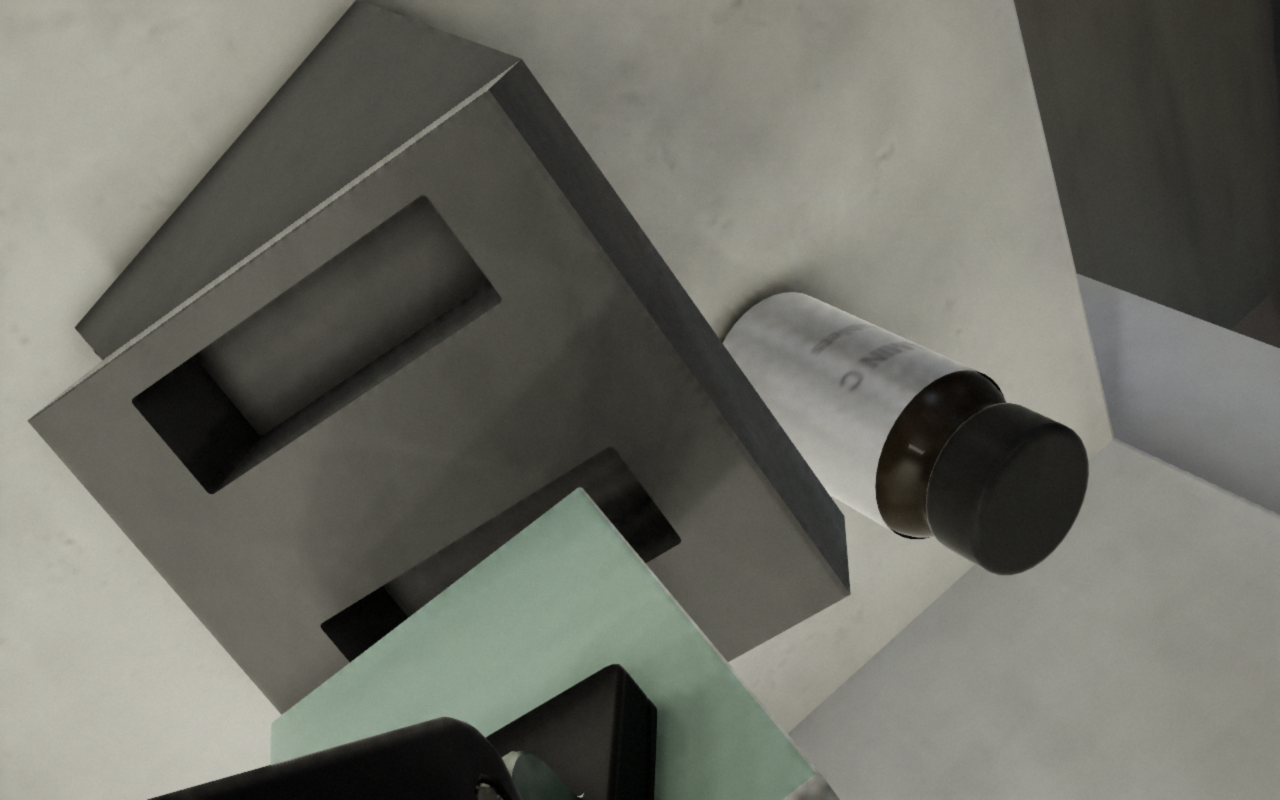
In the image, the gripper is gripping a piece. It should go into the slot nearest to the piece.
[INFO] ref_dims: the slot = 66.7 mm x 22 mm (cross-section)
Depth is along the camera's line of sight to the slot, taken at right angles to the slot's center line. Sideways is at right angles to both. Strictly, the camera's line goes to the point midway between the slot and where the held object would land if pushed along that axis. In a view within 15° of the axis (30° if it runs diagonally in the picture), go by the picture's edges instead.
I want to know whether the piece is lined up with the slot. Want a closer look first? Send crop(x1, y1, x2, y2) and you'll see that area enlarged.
crop(110, 30, 880, 800)
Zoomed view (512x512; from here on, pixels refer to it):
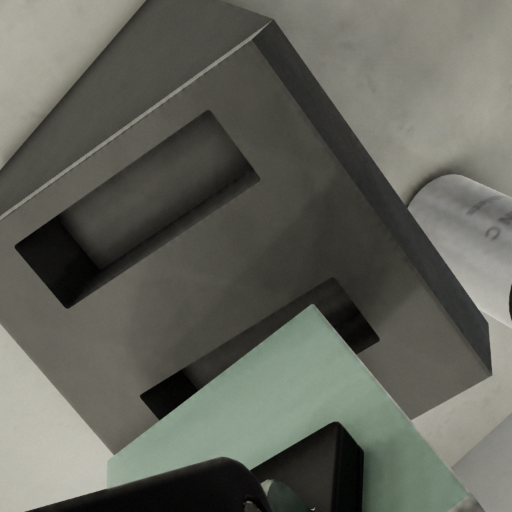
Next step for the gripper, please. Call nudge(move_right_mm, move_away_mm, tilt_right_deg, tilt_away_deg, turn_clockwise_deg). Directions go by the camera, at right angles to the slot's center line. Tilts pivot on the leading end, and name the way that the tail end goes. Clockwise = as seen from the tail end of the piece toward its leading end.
nudge(1.8, -2.3, -13, 17, 0)
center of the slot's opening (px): [257, 368]
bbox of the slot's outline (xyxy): [138, 275, 381, 453]
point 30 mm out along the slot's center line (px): [234, 427]
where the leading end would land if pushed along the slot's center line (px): [248, 373]
